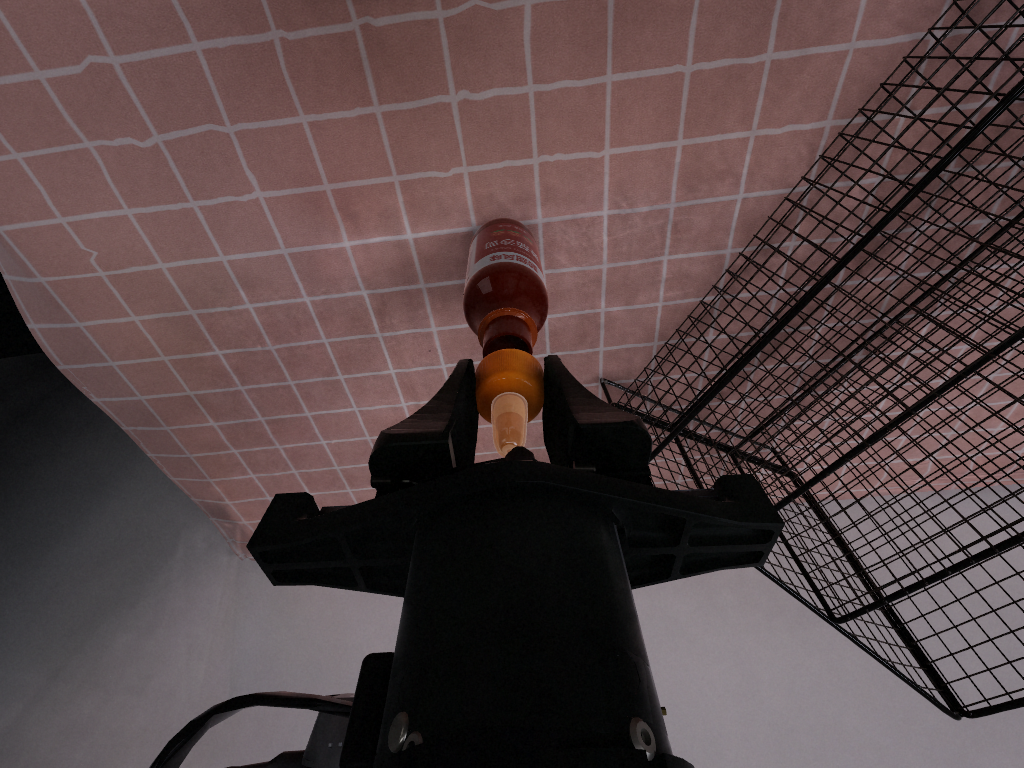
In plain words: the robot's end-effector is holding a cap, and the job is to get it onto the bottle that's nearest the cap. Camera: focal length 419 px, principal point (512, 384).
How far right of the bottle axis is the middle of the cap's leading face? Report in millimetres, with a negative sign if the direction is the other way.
+0.4

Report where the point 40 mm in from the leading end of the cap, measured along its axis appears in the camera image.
(511, 435)

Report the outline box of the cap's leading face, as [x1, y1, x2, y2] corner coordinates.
[474, 347, 543, 405]

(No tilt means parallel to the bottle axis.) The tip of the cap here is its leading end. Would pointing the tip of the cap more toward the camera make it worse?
No

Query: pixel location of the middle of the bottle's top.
(507, 354)

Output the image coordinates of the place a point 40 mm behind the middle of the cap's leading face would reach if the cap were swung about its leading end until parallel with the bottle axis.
(511, 439)

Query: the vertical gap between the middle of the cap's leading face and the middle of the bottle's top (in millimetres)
15.9 mm

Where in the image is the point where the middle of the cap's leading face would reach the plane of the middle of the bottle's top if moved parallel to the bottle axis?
(508, 358)

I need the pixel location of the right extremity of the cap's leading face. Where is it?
(543, 376)

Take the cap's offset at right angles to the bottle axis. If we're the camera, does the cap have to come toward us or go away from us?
toward us

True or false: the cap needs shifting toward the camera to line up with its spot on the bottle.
True

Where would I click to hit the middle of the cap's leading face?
(509, 377)
